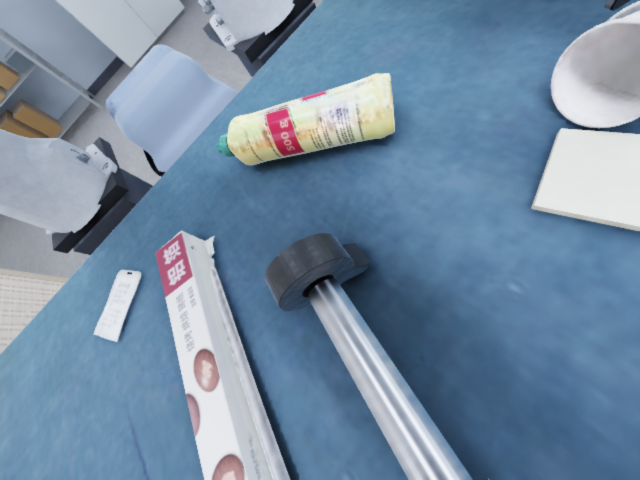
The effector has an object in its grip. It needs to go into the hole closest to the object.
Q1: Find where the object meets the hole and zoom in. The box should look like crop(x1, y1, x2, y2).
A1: crop(240, 260, 390, 410)
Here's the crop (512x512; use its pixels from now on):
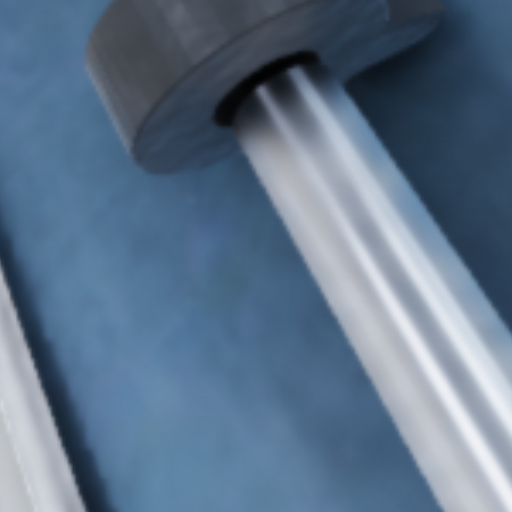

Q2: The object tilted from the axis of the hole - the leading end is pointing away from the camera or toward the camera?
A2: away

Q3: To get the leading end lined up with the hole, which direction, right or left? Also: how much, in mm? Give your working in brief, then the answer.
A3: Leading end at (283, 101), hole at (267, 89)
Gap along the axis ≈ 3.9 mm
Pushed straight in, it lands at (275, 88)
Its miss has a component of 7.3 px right
Scale that way ≈ 4.1 px/mm
Offset = 7.3 / 4.1 = 1.8 mm
So: left, 1.8 mm

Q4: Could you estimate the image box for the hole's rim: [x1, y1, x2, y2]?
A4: [212, 50, 319, 127]

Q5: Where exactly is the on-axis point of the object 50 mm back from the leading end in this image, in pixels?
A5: (398, 287)

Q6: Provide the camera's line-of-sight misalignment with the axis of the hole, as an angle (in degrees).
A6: 70 degrees
